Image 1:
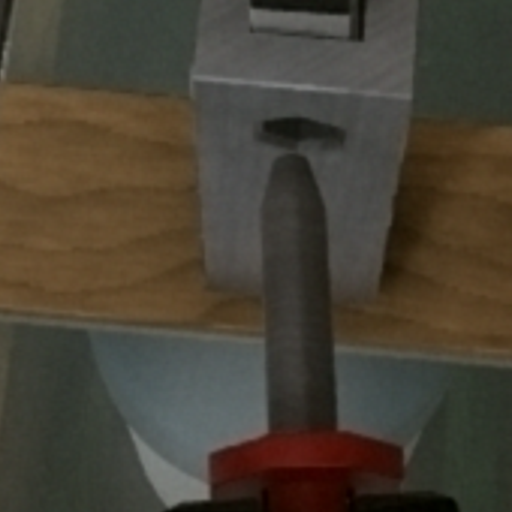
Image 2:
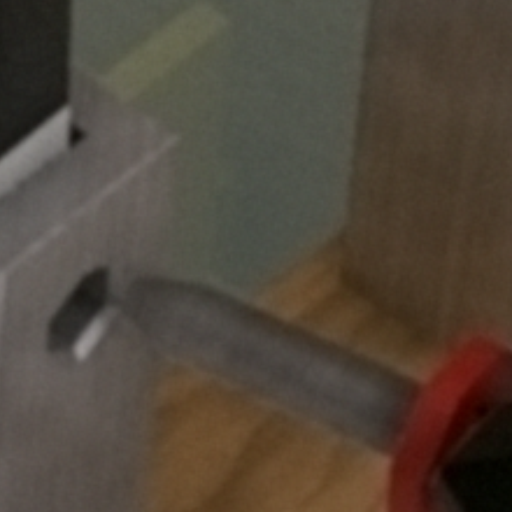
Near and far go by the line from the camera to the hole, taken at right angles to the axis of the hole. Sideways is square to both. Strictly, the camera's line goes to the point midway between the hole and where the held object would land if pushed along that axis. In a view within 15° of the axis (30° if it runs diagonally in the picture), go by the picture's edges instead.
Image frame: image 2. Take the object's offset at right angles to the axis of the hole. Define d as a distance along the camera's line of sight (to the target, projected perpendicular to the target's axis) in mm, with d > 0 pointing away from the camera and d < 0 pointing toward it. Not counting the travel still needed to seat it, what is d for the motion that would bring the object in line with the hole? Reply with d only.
5.1
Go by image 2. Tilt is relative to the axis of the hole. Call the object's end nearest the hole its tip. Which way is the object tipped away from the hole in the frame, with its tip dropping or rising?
dropping
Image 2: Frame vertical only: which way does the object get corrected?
Toward the bottom
